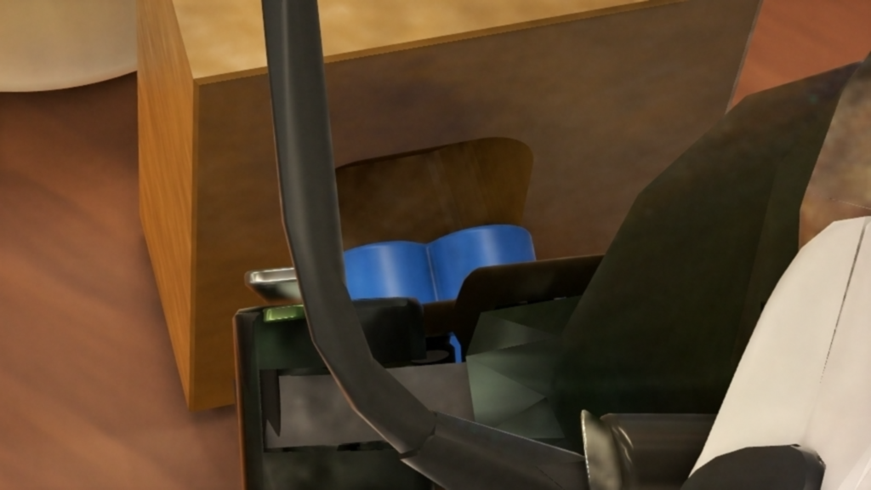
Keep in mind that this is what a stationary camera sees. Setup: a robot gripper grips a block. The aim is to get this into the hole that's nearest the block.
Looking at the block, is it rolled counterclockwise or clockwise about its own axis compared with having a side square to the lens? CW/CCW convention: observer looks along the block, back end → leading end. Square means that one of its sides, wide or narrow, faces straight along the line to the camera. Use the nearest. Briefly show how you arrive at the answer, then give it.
Across its leading end, its midline runs from (318, 283) to (525, 250)
Square to the camera, that would run from (318, 287) to (526, 246)
So it's rolled about 6° clockwise
=> Clockwise
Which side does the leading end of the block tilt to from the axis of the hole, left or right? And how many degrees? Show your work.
Leading end at (422, 267)
10 mm back along its center line: (433, 323)
If it were straight, that would be at (438, 317)
The difference has a component of 6.0 px left
At about 6.04 px/mm, that's 6.0 / 6.04 = 1.0 mm
Its back end leans asin(1.0 / 10) = 6° that way, so its leading end points right
=> Right, 6 degrees
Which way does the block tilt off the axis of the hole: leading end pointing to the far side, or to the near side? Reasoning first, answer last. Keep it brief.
Leading end at (422, 267)
10 mm back along its center line: (433, 323)
If it were straight, that would be at (438, 317)
The difference has a component of 5.5 px to the far side
At about 2.8 px/mm, that's 5.5 / 2.8 = 2.0 mm
Its back end leans asin(2.0 / 10) = 12° that way, so its leading end points to the near side
=> Near side
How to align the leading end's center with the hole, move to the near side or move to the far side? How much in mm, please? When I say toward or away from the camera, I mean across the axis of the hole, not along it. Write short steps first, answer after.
Leading end at (422, 267), hole at (412, 214)
Gap along the axis ≈ 9.2 mm
Pushed straight in, it lands at (408, 221)
Its miss has a component of 4.9 px to the far side
Scale that way ≈ 2.95 px/mm
Offset = 4.9 / 2.95 = 1.7 mm
=> Near side, 1.7 mm
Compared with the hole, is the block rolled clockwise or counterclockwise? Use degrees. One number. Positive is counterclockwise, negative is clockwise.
4
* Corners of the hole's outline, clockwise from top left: (300, 170), (540, 127), (514, 255), (291, 297)
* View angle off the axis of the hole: 60 degrees
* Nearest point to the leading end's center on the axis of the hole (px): (426, 260)
